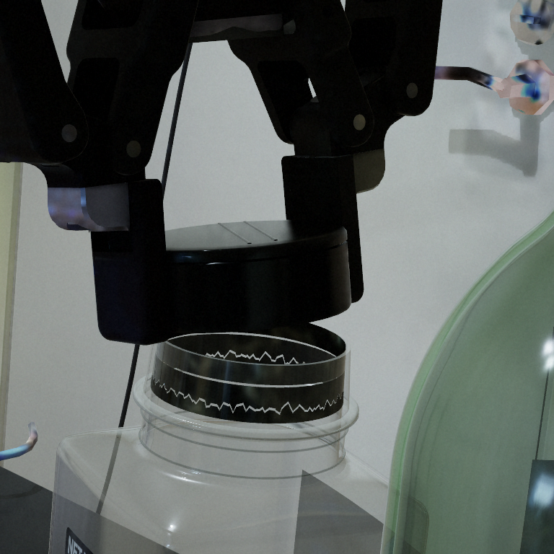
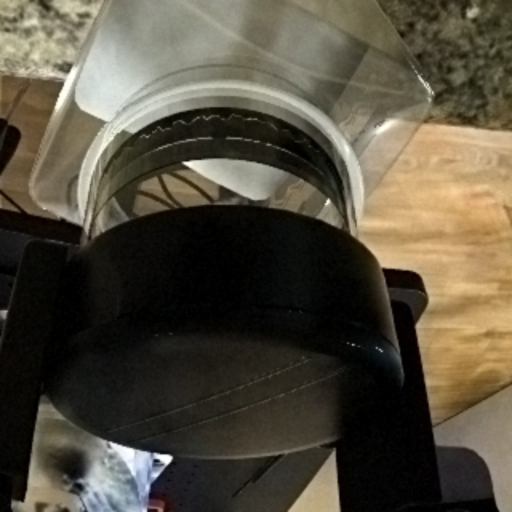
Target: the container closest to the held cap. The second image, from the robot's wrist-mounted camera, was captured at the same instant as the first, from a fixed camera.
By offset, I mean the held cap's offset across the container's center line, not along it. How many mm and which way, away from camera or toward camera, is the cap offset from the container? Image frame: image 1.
1.7 mm away from the camera.
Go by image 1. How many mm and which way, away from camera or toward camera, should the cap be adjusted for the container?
1.7 mm toward the camera.
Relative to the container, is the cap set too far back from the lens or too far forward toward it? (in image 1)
Too far back from the lens, 1.7 mm.
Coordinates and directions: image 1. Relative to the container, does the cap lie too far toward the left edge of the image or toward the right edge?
It lies too far toward the left edge.
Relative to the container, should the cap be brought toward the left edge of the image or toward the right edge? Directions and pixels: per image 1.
It should be brought toward the right edge.
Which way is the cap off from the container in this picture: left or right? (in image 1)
left
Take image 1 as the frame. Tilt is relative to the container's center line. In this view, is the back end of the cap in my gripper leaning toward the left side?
Yes
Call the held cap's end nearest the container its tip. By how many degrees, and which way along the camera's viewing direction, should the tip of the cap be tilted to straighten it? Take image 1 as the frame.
5° away from the camera
